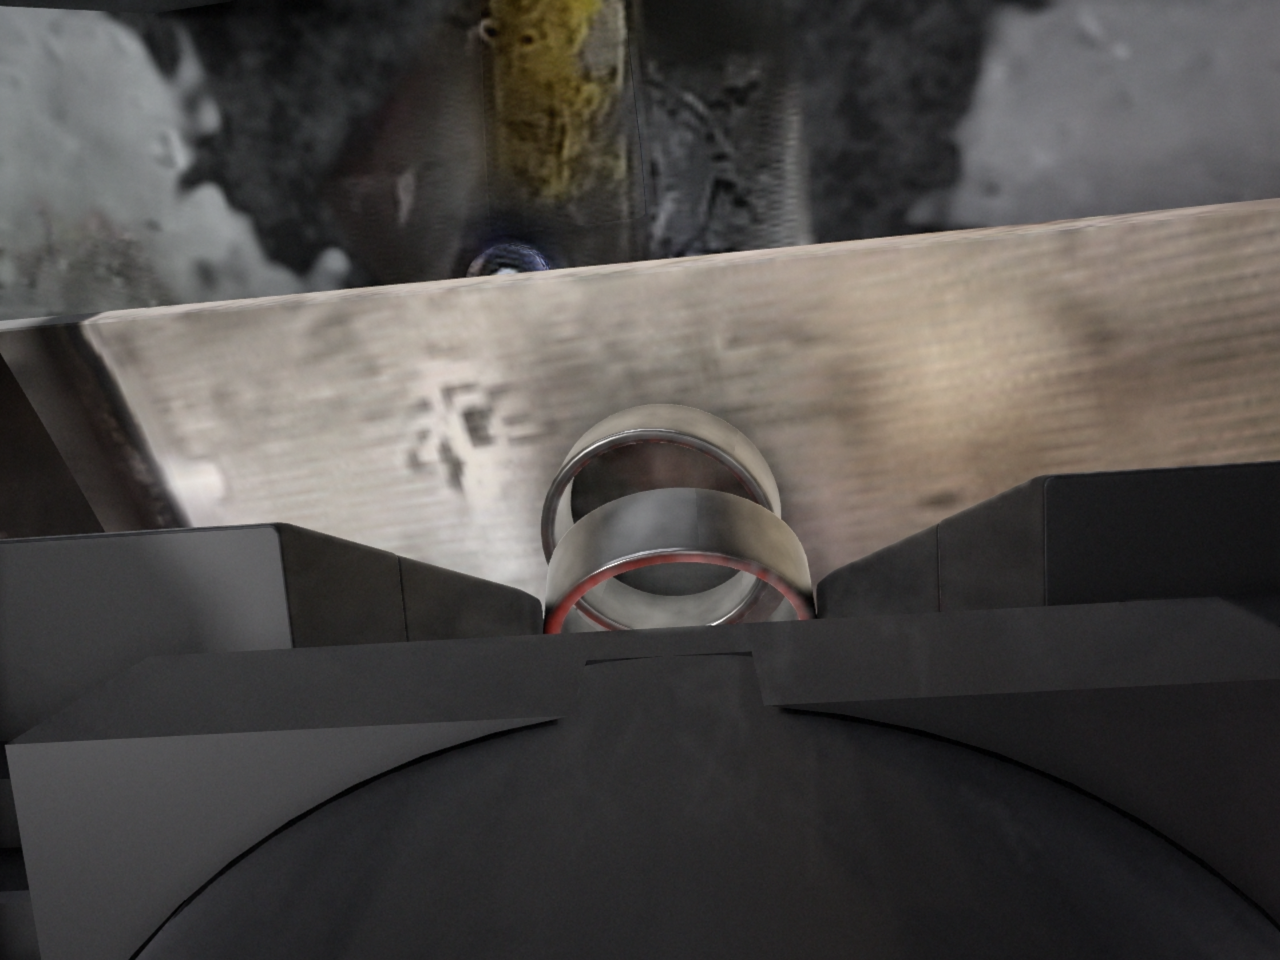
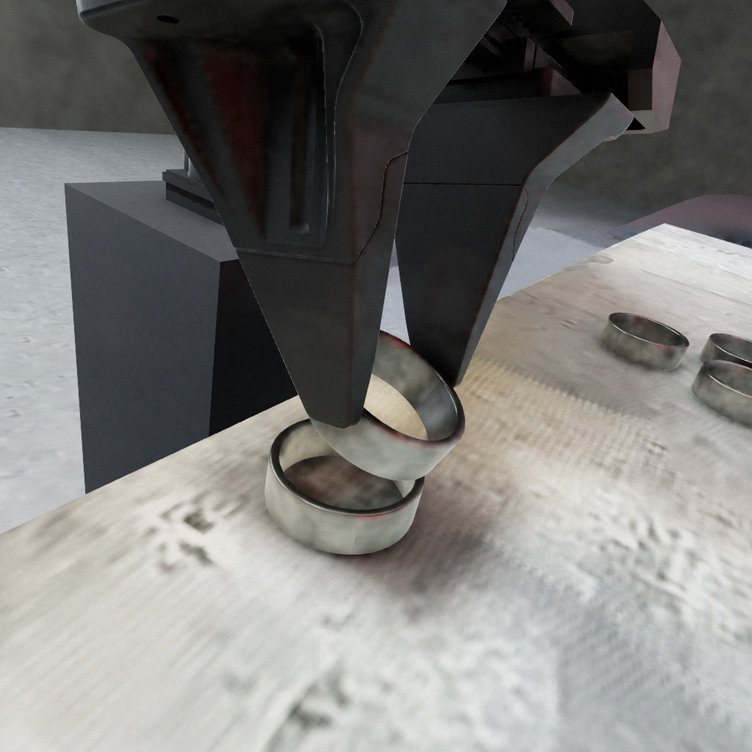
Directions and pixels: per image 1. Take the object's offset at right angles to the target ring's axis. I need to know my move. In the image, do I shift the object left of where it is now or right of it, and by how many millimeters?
Left of it, 4.5 mm
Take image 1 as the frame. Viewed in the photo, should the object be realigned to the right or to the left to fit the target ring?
Left
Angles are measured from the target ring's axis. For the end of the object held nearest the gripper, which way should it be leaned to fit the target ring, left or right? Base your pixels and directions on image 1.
left
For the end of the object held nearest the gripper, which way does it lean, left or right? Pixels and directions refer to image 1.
right
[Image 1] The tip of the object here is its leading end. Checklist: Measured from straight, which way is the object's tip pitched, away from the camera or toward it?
The tip is pitched 17° toward the camera.
